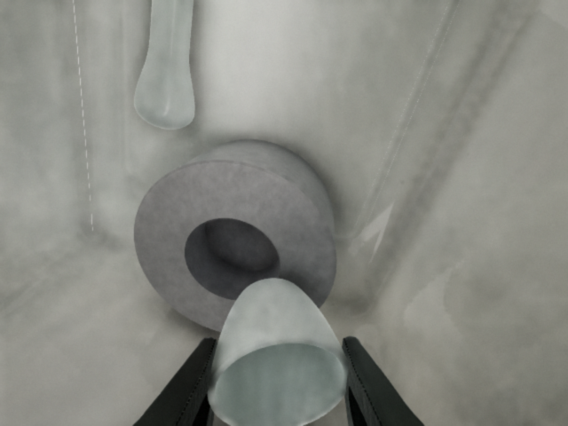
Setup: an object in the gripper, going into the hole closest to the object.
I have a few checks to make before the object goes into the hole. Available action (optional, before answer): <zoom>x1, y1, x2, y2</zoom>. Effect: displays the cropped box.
<zoom>120, 136, 410, 426</zoom>
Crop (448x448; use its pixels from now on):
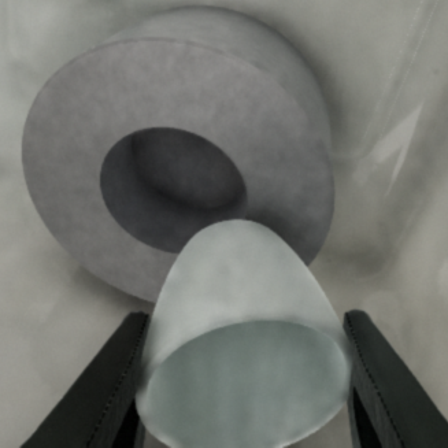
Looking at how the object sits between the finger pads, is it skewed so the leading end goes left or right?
left
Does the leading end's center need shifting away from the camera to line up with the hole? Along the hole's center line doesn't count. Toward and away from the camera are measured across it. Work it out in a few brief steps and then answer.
Leading end at (232, 258), hole at (172, 195)
Gap along the axis ≈ 4.9 mm
Pushed straight in, it lands at (235, 245)
Its miss has a component of 26.3 px away from the camera
Scale that way ≈ 2.78 px/mm
Offset = 26.3 / 2.78 = 9.5 mm
Answer: no
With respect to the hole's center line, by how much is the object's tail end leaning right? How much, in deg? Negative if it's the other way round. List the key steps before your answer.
Leading end at (232, 258)
30 mm back along its center line: (245, 358)
If it were straight, that would be at (208, 358)
The difference has a component of 35.0 px right
At about 4.67 px/mm, that's 35.0 / 4.67 = 7.5 mm
Its tail end leans asin(7.5 / 30) = 14° that way, so its leading end points left
Answer: 14
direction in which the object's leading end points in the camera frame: [-0.14, -0.42, 0.90]
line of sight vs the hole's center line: 39°
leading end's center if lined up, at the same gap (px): (167, 205)
